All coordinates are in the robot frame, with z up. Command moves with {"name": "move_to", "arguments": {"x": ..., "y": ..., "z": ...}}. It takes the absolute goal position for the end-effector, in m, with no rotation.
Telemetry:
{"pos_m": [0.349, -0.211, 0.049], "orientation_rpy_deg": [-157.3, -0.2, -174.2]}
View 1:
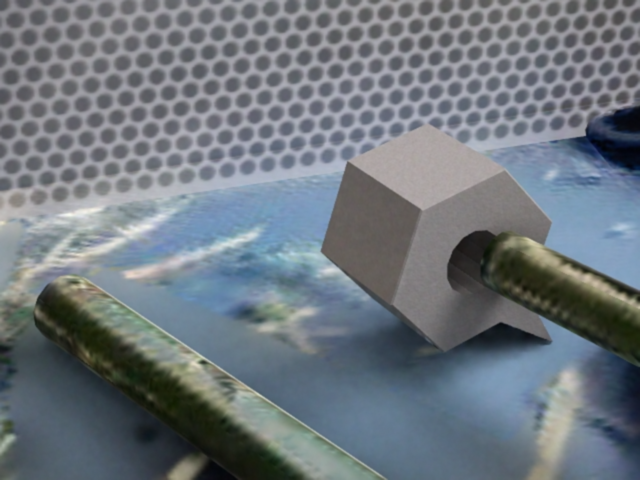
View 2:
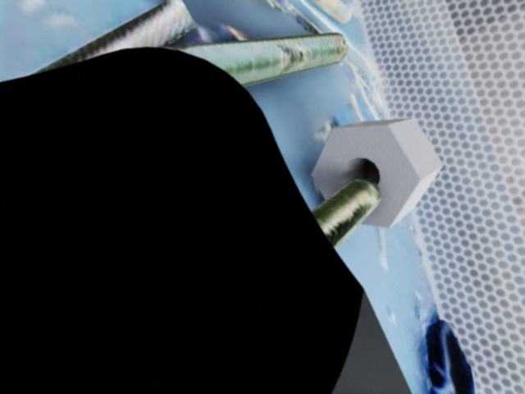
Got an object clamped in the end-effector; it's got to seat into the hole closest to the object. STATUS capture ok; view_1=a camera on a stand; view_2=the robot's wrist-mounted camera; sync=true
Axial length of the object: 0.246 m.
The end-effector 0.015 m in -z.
{"name": "move_to", "arguments": {"x": 0.349, "y": -0.211, "z": 0.034}}
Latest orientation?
[-157.3, -0.2, -174.2]
